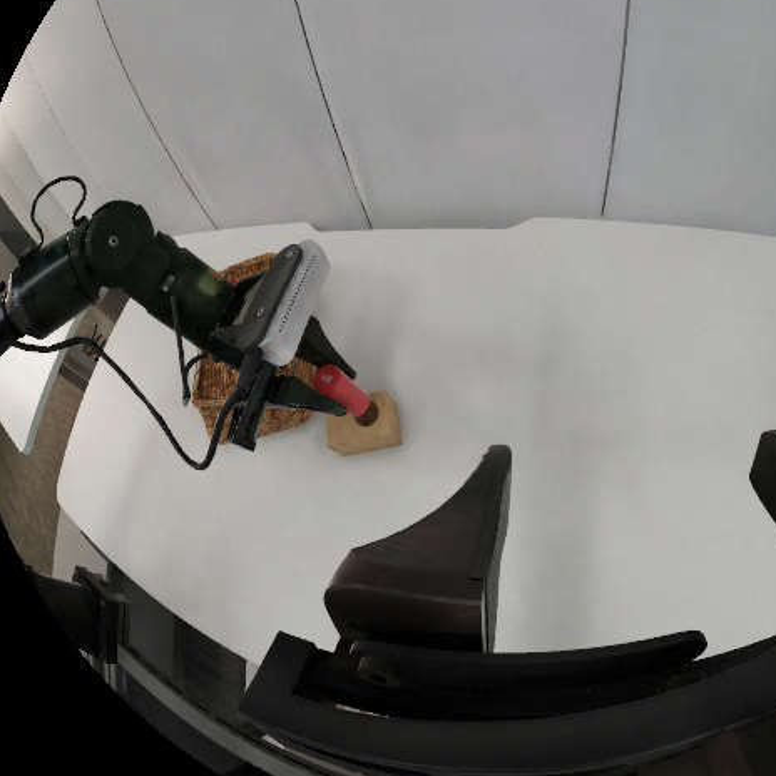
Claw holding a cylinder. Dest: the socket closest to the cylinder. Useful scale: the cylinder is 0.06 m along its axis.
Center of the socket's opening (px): x=366, y=413
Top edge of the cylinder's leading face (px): x=359, y=389
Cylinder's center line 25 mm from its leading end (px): x=345, y=393
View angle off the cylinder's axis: 36°

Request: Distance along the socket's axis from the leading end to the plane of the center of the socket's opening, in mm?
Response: Unclear from this far: roughly 31 to 74 mm. A closer look would settle it.
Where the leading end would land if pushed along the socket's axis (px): x=370, y=415
